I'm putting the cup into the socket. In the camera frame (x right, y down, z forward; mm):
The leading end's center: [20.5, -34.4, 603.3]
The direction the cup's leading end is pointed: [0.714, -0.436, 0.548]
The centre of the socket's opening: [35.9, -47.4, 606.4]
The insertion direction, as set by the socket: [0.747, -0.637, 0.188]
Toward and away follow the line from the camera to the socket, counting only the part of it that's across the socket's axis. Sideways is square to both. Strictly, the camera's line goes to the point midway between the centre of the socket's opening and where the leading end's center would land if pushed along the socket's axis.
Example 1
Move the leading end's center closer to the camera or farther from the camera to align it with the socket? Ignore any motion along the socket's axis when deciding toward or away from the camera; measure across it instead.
Closer
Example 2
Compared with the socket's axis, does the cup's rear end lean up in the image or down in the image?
Up
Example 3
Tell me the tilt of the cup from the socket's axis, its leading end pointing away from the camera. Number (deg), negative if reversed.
23
